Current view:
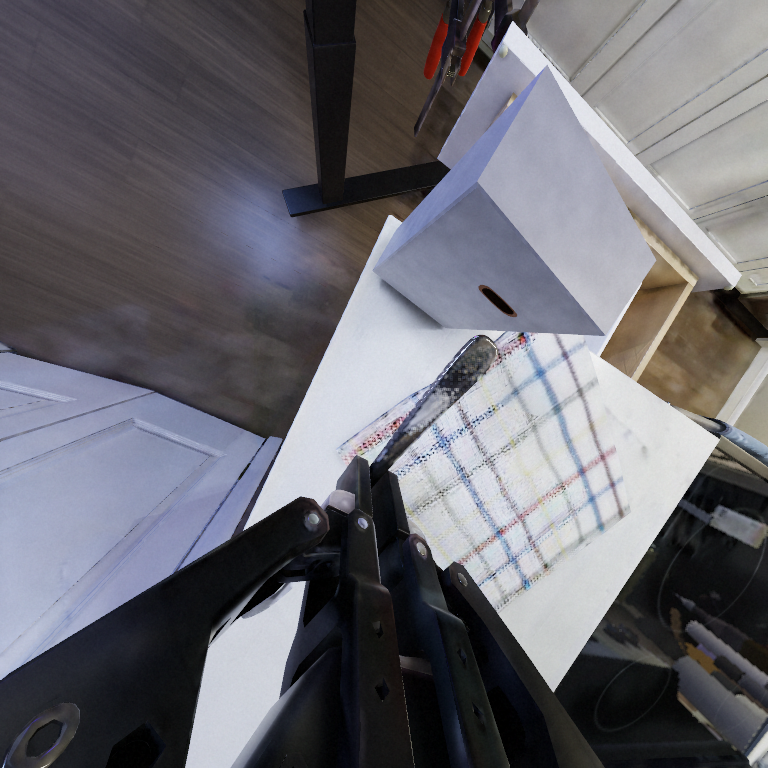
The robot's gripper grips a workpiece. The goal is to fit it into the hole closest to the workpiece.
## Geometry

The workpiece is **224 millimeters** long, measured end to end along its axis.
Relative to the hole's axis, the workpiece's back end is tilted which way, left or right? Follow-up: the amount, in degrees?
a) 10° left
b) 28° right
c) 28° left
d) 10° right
a

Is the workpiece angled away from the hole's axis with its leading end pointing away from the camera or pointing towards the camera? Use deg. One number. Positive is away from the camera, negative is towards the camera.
-4

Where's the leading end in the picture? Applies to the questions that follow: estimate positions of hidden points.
(492, 340)

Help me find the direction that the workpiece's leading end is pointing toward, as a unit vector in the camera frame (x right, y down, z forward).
[0.63, -0.76, -0.18]

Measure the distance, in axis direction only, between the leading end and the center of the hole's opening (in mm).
17.0

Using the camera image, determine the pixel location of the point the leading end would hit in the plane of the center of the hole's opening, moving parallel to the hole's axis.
(512, 308)
